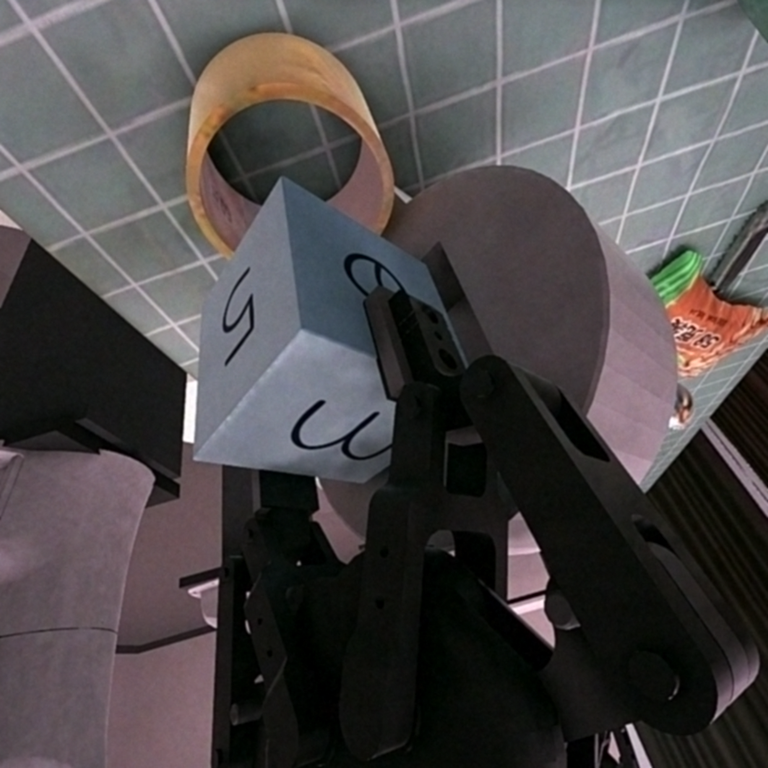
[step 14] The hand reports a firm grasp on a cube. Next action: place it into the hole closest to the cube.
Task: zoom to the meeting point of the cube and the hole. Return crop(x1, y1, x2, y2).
crop(180, 110, 610, 540)
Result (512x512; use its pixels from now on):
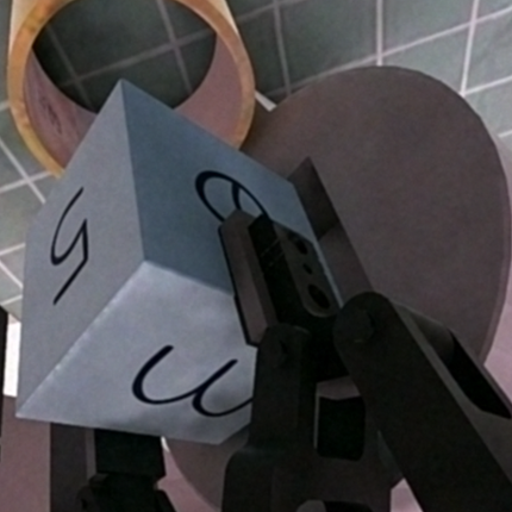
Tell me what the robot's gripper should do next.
Move the cube 10 mm up in the image. Then push it straight in.
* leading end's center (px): (256, 312)
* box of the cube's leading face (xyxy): [188, 183, 361, 445]
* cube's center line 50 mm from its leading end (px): (130, 266)
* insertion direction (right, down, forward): [0.75, 0.24, 0.62]
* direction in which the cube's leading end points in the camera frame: [0.75, 0.25, 0.62]
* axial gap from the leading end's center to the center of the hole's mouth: 3 mm
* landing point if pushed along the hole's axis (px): (262, 314)
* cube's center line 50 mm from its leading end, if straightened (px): (129, 268)
